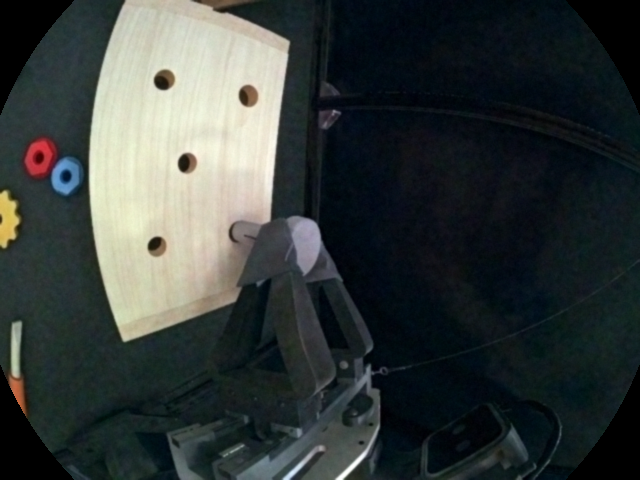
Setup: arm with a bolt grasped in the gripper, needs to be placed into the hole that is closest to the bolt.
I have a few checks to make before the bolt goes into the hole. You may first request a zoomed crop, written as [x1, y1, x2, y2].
[190, 180, 290, 280]
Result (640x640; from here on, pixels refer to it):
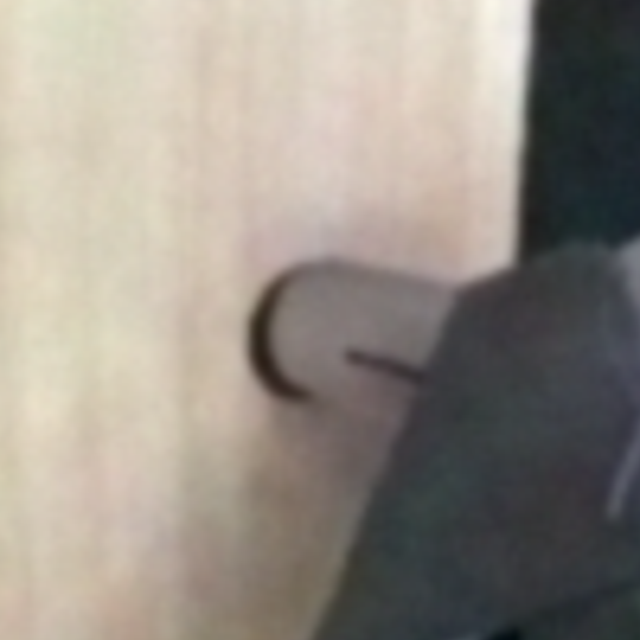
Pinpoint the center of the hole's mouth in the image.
(307, 332)
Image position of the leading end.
(320, 323)
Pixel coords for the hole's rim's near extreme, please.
(253, 308)
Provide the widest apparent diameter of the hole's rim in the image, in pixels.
142 px
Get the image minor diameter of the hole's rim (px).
112 px
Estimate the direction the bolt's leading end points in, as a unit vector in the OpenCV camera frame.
[-0.85, -0.21, 0.48]
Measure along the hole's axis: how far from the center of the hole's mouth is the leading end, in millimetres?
4.0 mm
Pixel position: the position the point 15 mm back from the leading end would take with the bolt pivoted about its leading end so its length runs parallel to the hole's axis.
(402, 358)
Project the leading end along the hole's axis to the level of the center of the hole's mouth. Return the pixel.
(300, 315)
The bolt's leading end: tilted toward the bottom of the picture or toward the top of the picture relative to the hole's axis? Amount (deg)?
Down, 5°
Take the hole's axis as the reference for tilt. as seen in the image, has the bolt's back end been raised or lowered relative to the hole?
it's been raised.
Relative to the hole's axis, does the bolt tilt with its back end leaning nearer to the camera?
No
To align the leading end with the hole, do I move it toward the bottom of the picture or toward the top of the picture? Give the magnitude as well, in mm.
Down, 1.4 mm
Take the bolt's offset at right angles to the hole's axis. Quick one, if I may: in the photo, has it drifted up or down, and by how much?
Up, 1.4 mm
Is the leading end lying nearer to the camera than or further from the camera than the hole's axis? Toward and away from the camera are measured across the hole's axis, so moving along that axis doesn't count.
Nearer
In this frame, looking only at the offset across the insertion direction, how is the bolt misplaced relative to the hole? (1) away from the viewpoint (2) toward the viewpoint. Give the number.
2
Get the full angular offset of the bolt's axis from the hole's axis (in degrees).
7°
